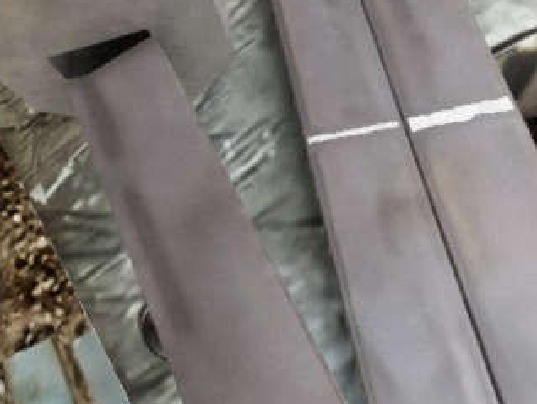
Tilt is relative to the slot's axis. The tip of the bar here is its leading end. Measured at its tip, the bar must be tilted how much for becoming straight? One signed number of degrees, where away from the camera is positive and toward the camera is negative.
-5°
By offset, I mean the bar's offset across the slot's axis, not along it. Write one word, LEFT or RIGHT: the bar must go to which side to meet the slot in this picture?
LEFT
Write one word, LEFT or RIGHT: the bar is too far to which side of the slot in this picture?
RIGHT
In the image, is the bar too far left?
No
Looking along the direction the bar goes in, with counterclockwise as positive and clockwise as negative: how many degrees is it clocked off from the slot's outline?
4°
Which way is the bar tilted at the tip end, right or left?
Left
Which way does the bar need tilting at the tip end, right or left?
Right
